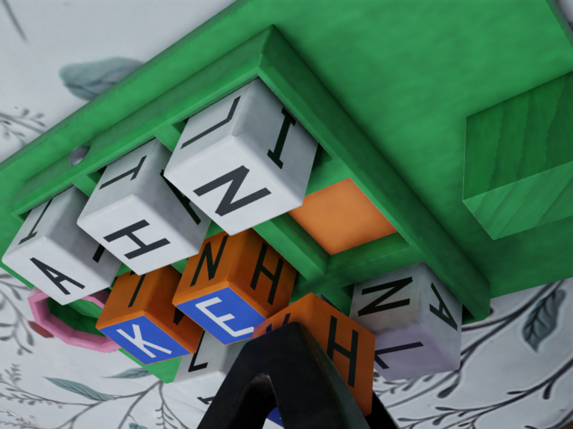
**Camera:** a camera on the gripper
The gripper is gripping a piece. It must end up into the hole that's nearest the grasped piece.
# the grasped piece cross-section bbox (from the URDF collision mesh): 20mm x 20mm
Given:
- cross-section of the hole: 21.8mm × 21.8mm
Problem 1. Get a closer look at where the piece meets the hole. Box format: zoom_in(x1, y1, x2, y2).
zoom_in(180, 119, 490, 429)
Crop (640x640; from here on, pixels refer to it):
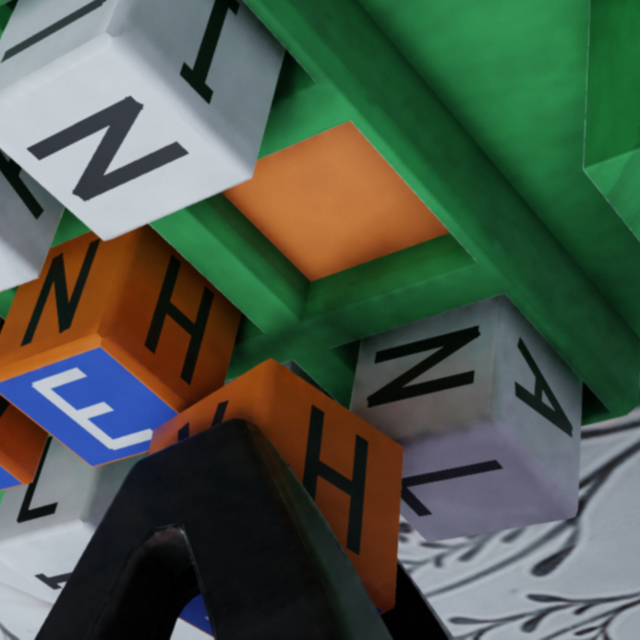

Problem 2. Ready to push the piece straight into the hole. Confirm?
Not yet. Swing the piece's tail end 3° left and 4° farther from the camera, pivoting on its leading end. Roll it 11° clockwise, as seen from its tail end. Shift the piece 14 mm closer to the camera. Then push it straight in.
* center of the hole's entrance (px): (324, 230)
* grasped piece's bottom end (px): (277, 434)
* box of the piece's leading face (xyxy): [149, 349, 410, 509]
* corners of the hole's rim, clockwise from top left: (175, 197), (349, 123), (474, 263), (302, 320)
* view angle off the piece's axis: 54°
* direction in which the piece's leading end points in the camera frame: [0.14, -0.69, 0.71]
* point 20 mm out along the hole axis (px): (293, 378)
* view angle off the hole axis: 49°
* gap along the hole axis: 18 mm
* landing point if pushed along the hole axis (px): (304, 308)
